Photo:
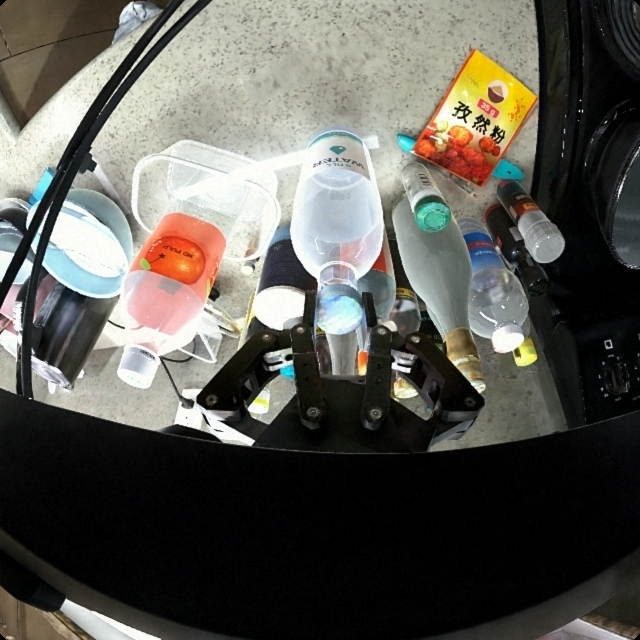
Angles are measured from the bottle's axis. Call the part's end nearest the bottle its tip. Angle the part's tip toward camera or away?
toward
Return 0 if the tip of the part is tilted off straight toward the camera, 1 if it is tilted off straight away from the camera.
1
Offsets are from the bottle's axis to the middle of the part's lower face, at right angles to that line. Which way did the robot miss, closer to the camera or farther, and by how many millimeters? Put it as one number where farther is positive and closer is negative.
+5.8 mm
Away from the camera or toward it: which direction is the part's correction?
Toward the camera.
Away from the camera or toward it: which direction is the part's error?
Away from the camera.
